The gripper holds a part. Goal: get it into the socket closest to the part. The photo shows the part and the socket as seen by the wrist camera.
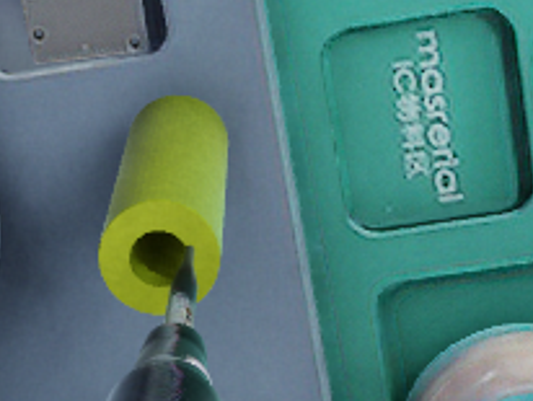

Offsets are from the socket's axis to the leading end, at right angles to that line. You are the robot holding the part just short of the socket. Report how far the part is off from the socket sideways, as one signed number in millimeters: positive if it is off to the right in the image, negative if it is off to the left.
+3.8 mm
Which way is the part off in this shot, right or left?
It's off to the right.
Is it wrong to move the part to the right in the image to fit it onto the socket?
Yes
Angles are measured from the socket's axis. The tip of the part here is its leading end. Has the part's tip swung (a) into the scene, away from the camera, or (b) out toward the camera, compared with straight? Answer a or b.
a
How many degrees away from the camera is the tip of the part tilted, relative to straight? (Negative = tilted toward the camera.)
2°
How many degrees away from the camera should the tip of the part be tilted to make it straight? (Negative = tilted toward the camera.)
-2°
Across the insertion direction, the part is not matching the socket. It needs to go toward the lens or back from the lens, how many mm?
Back from the lens, 2.9 mm.
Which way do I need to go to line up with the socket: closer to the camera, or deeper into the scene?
Deeper into the scene.
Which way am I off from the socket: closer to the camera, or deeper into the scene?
Closer to the camera.
